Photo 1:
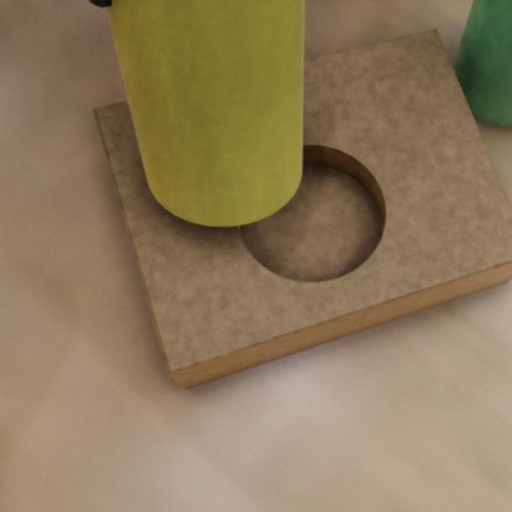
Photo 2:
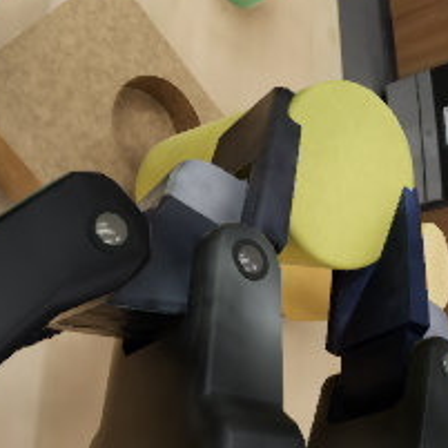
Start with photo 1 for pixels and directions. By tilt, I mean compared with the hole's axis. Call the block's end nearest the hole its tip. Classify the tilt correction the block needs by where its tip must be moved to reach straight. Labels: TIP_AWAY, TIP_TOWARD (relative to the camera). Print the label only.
TIP_AWAY
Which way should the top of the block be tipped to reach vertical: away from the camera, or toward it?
toward
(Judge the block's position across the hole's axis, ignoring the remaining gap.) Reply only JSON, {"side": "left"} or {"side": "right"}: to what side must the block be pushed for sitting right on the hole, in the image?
{"side": "right"}
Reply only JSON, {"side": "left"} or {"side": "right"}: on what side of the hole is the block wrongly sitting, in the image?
{"side": "left"}
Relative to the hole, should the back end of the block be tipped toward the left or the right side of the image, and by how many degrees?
Toward the left side, 3 degrees
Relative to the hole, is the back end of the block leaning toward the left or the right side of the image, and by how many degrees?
Toward the right side, 3 degrees
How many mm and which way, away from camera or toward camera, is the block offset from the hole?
10.5 mm away from the camera.
